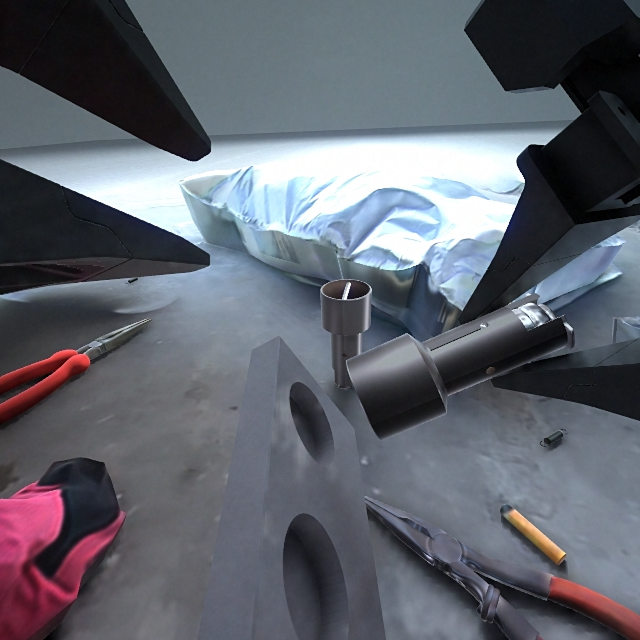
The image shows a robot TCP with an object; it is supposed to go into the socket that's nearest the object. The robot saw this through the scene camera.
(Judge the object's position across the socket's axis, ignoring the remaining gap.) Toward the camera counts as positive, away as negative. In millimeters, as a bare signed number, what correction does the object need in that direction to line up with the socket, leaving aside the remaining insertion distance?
4.1
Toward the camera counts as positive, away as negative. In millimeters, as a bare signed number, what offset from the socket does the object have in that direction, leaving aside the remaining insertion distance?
-4.1
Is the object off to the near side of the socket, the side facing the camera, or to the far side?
far
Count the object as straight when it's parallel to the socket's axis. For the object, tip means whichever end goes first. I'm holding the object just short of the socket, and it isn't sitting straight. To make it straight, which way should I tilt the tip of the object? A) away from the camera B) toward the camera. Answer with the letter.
A
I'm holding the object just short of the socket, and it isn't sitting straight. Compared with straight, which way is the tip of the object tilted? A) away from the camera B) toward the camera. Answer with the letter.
B
